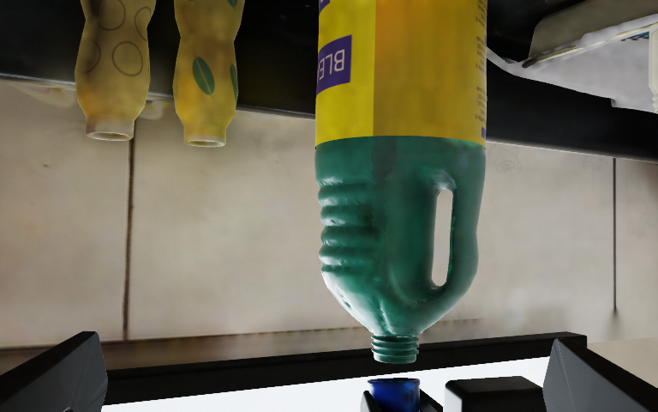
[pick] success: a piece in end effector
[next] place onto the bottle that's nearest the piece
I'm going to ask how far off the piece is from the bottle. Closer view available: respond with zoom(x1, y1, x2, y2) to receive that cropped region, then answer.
zoom(350, 312, 450, 412)
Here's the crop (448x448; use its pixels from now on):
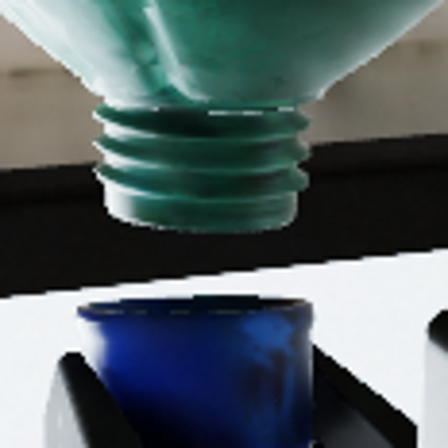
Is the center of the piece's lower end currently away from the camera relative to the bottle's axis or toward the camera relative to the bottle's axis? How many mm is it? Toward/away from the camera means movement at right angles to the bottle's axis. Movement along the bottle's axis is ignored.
Unclear from this view: somewhere between 1 mm toward and 10 mm away. I'd look again from closer, or from another side.
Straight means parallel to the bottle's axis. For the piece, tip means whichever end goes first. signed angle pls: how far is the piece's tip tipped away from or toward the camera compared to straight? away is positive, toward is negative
+9°
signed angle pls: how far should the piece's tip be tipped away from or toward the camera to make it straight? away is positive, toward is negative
-9°
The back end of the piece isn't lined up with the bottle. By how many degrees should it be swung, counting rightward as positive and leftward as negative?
-4°
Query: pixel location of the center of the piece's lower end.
(193, 304)
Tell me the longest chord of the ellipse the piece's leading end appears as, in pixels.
240 px
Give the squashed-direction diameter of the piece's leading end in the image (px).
19 px
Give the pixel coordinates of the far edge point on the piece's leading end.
(195, 295)
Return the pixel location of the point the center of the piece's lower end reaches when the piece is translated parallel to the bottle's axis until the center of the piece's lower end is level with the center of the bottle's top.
(195, 208)
